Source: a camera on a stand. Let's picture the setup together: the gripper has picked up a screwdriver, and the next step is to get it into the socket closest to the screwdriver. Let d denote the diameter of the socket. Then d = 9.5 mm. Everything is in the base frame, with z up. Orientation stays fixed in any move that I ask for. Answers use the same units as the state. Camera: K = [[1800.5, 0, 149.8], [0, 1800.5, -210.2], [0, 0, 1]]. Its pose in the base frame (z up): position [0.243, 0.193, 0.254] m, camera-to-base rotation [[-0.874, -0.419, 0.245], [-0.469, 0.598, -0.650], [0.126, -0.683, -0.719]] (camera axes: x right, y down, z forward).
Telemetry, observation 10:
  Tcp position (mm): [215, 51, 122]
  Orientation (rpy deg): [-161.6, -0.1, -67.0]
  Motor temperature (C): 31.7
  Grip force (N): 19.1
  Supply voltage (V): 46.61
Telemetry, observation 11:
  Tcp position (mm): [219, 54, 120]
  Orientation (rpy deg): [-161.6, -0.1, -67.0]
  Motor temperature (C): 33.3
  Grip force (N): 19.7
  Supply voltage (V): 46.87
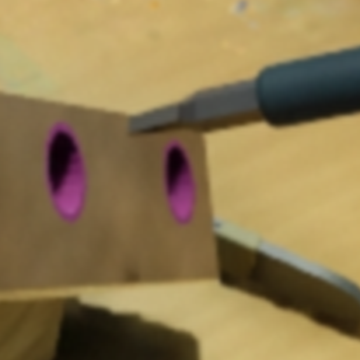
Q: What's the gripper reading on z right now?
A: 120 mm

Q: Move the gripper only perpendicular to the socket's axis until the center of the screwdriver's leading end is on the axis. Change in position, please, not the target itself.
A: [-2, 5, 0]
